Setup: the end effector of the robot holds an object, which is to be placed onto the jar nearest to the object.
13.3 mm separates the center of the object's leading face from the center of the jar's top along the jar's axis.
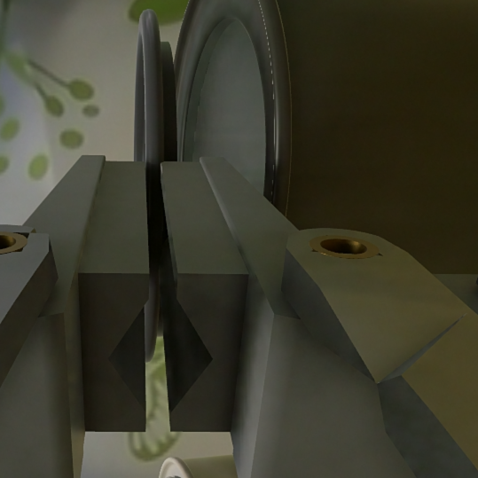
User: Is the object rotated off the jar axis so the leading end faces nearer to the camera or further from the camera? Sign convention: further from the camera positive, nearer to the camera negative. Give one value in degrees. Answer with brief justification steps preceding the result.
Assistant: If it were straight, the object would be seen about 78° from end-on
It's seen about 85° from end-on
Its rear end leans 85 - 78 = 7° further from the camera, so its leading end points nearer to the camera
=> -7

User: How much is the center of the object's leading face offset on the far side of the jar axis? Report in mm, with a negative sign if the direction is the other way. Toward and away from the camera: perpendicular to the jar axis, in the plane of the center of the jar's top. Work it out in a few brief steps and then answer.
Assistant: Leading end at [162, 197], jar at [202, 172]
Gap along the axis ≈ 13.3 mm
Pushed straight on, it lands at [210, 196]
Its miss has a component of 8.4 px nearer to the camera
Scale that way ≈ 1.03 px/mm
Offset = 8.4 / 1.03 = 8.2 mm
=> -8.2

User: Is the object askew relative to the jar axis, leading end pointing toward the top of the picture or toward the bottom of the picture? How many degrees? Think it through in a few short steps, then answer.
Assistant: Leading end at [162, 197]
10 mm back along its center line: [124, 197]
If it were straight, that would be at [125, 198]
The difference has a component of 0.7 px toward the top of the picture
At about 3.93 px/mm, that's 0.7 / 3.93 = 0.2 mm
Its rear end leans asin(0.2 / 10) = 1° that way, so its leading end points toward the bottom of the picture
=> down, 1°

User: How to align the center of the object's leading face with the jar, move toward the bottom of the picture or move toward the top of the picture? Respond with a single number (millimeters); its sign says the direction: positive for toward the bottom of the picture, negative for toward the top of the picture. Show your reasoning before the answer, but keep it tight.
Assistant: Leading end at [162, 197], jar at [202, 172]
Gap along the axis ≈ 13.3 mm
Pushed straight on, it lands at [210, 196]
Its miss has a component of 25.0 px toward the bottom of the picture
Scale that way ≈ 3.79 px/mm
Offset = 25.0 / 3.79 = 6.6 mm
=> -6.6
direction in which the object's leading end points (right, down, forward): [1.00, 0.00, 0.05]
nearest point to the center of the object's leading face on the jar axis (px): [156, 172]
